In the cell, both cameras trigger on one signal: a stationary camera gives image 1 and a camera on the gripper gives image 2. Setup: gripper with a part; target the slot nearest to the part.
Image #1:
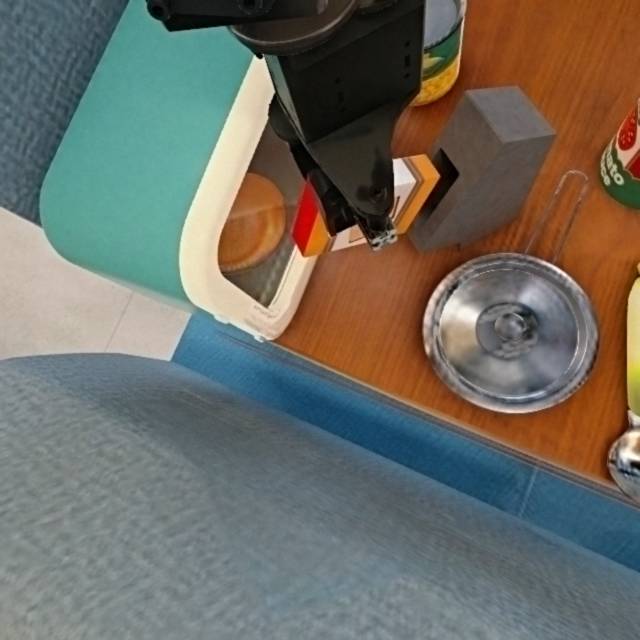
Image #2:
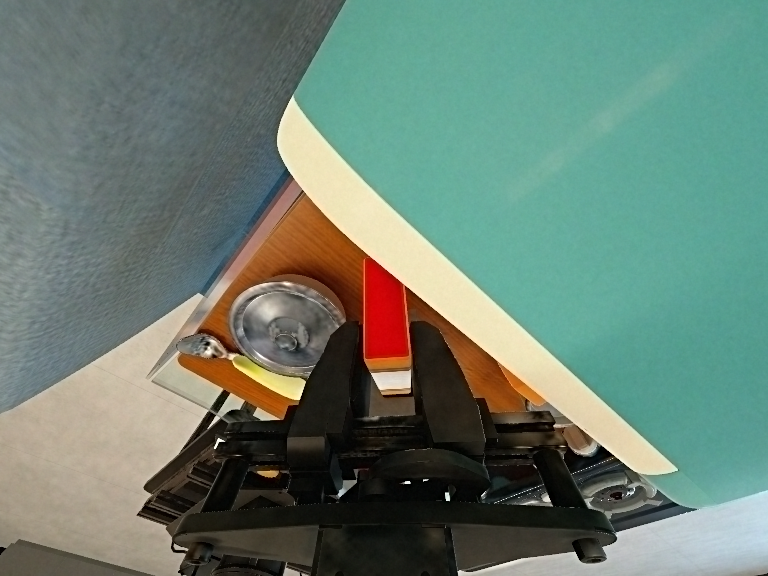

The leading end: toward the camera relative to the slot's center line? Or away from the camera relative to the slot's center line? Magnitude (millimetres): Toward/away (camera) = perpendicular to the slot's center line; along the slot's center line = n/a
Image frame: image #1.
Toward, 2.5 mm
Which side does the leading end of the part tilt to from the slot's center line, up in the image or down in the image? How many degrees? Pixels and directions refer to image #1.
Up, 0.2°
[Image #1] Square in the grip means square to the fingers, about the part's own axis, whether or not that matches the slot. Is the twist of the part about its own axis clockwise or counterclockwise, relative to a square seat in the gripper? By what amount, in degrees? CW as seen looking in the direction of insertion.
Counterclockwise, 0.8°
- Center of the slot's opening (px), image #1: [428, 192]
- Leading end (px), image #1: [415, 195]
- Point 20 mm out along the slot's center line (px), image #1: [402, 198]
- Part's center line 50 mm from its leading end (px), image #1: [342, 211]
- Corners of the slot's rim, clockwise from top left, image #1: [440, 146], [460, 174], [418, 232], [403, 207]
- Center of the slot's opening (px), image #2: [397, 357]
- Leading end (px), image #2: [393, 355]
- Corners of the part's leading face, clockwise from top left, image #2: [379, 321], [404, 320], [410, 393], [381, 395]
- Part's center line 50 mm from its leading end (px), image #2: [388, 323]
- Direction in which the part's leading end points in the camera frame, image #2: [0.08, 0.52, 0.85]
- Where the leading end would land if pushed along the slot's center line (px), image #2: [394, 360]
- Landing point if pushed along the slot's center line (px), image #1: [431, 192]
